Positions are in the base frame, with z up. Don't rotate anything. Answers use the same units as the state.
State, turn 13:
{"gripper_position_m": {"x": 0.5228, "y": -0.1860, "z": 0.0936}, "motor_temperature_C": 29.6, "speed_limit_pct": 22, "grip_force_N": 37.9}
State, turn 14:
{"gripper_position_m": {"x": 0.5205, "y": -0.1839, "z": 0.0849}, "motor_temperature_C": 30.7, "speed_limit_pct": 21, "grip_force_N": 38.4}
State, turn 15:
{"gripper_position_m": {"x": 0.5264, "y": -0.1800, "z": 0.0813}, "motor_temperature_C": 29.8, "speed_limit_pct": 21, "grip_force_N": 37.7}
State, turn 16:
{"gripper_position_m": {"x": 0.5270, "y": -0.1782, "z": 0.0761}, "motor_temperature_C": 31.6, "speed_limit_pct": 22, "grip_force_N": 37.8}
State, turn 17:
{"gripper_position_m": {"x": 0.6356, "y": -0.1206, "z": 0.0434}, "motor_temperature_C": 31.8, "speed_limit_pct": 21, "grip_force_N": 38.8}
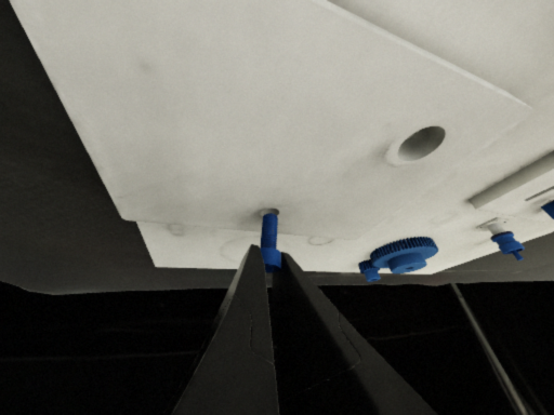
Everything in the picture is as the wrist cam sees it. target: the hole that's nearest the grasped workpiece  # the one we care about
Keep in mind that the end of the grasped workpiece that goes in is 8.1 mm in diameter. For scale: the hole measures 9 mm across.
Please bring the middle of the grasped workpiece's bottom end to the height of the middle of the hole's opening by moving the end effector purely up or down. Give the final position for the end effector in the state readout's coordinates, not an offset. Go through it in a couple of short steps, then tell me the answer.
Now at {"x": 0.6356, "y": -0.1206, "z": 0.0434}
Move by {"x": 0.0000, "y": 0.0000, "z": -0.0041}
x: 0.6356 + 0.0000 = 0.6356
y: -0.1206 + 0.0000 = -0.1206
z: 0.0434 - 0.0041 = 0.0393
Answer: {"x": 0.6356, "y": -0.1206, "z": 0.0393}

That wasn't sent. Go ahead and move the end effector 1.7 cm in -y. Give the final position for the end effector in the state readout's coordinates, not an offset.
{"x": 0.6356, "y": -0.1376, "z": 0.0434}

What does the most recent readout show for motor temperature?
31.8 C

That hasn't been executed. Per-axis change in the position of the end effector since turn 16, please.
{"x": 0.1086, "y": 0.0576, "z": -0.0327}
